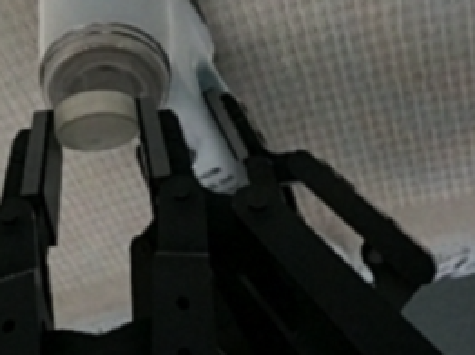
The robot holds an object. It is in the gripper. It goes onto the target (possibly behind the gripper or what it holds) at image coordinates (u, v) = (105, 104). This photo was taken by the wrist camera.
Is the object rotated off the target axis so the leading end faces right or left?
left

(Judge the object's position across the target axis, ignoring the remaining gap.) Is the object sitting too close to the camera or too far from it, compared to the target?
Too close

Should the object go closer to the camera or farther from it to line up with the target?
Farther

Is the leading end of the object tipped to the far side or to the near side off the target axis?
near side

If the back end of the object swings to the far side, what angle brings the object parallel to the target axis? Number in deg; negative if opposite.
-19.0

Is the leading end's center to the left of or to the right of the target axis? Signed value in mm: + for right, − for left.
-3.5

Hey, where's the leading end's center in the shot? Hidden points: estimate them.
(96, 111)

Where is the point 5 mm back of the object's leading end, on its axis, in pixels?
(97, 124)

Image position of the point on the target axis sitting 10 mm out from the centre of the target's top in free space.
(105, 123)

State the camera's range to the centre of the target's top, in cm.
19.5 cm

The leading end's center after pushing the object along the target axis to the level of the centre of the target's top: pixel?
(96, 88)
